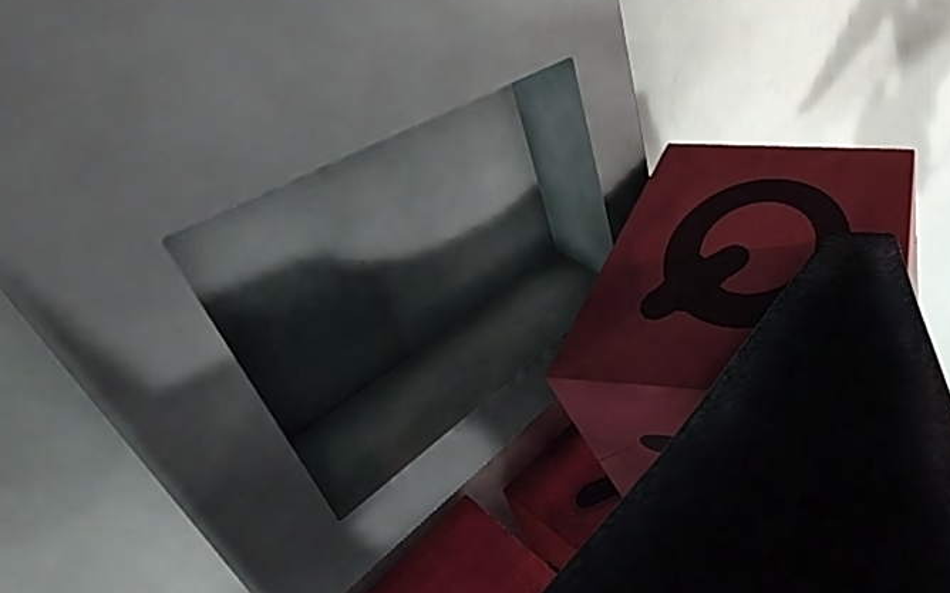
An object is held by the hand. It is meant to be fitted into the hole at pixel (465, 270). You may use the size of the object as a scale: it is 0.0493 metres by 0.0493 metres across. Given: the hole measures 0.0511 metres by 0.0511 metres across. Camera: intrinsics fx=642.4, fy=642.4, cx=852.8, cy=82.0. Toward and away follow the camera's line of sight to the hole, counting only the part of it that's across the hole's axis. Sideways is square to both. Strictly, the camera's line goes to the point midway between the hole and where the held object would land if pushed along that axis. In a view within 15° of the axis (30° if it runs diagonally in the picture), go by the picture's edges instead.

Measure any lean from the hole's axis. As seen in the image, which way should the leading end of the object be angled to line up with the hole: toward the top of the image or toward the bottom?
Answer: top
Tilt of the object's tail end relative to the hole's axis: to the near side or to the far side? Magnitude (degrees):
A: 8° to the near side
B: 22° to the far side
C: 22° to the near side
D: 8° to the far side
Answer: D
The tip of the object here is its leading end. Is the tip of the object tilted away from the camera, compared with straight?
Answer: No
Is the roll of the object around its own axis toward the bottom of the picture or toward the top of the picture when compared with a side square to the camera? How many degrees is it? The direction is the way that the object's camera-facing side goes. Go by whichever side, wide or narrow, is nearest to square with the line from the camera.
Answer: Up, 32°
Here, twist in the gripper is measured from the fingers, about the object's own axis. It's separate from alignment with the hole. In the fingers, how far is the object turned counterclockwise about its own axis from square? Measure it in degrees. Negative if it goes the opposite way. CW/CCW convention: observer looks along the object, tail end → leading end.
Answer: -1
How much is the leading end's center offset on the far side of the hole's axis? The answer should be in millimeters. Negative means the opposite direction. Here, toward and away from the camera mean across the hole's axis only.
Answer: 34.7
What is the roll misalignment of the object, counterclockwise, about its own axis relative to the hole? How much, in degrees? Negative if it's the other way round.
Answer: 9
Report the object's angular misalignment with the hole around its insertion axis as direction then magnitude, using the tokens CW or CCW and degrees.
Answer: CCW 9
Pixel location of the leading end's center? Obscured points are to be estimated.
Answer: [653, 324]
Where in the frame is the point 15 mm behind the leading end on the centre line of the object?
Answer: [728, 329]
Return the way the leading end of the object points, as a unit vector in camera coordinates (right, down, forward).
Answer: [-0.99, -0.01, 0.14]
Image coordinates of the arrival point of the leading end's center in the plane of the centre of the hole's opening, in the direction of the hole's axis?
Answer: [612, 302]
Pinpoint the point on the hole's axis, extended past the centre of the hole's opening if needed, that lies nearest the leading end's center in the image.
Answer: [512, 297]
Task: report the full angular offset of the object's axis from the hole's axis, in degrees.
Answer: 23°
